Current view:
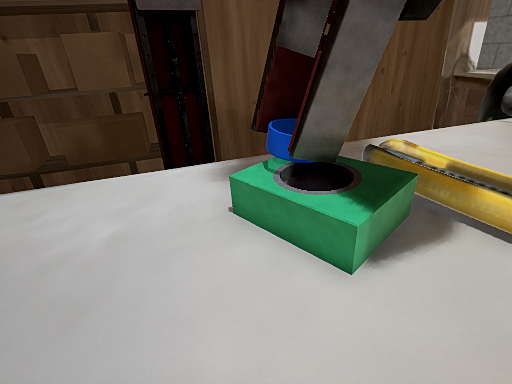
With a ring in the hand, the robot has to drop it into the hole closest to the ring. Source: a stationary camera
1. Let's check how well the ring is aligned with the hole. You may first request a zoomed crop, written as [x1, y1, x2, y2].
[180, 70, 380, 270]
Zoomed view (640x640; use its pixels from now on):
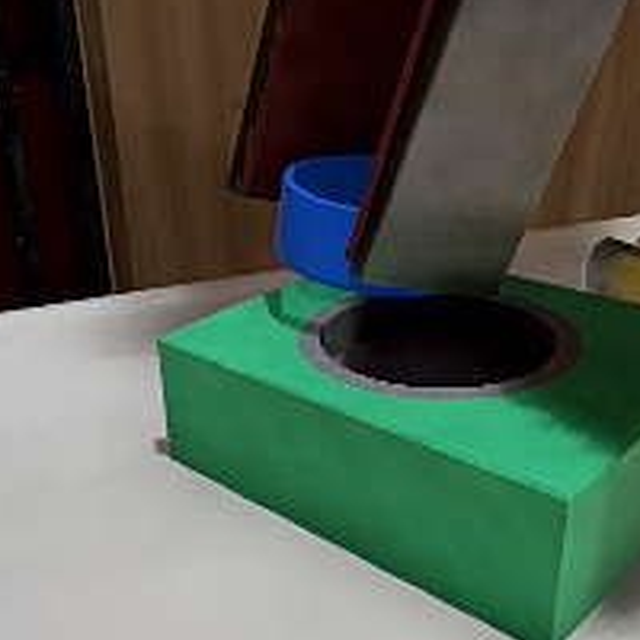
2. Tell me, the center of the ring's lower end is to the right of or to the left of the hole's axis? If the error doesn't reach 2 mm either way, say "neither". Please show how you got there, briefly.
Bottom at [375, 255], hole at [435, 335]
Gap along the axis ≈ 8.2 mm
Pushed straight in, it lands at [374, 302]
Its miss has a component of 61.3 px left
Scale that way ≈ 6.36 px/mm
Offset = 61.3 / 6.36 = 9.6 mm
Answer: Left
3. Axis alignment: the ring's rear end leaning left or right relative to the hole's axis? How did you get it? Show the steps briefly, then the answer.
Bottom at [375, 255]
10 mm back along its center line: [382, 195]
If it were straight, that would be at [375, 194]
The difference has a component of 7.3 px right
At about 6.41 px/mm, that's 7.3 / 6.41 = 1.1 mm
Its rear end leans asin(1.1 / 10) = 6° that way, so its bottom points left
Answer: Right
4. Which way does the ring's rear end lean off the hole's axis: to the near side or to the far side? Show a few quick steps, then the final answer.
If it were straight, the ring would be seen about 71° from end-on
It's seen about 69° from end-on
Its rear end leans 71 - 69 = 2° to the near side, so its bottom points to the far side
Answer: Near side
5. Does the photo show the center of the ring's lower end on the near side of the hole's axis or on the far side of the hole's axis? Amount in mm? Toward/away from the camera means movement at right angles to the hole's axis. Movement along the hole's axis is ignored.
13.6 mm to the far side
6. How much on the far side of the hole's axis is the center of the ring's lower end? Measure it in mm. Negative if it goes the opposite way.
13.6
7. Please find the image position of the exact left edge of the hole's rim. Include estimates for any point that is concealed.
[319, 334]
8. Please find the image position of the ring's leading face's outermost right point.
[478, 266]
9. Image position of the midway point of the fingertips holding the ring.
[352, 233]
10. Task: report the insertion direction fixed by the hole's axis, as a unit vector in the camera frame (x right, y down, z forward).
[0.06, 0.89, 0.45]
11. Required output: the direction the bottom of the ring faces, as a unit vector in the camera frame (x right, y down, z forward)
[-0.05, 0.87, 0.50]
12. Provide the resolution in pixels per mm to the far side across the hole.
2.6
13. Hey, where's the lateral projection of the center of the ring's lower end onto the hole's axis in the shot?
[437, 284]
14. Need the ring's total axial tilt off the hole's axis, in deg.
7
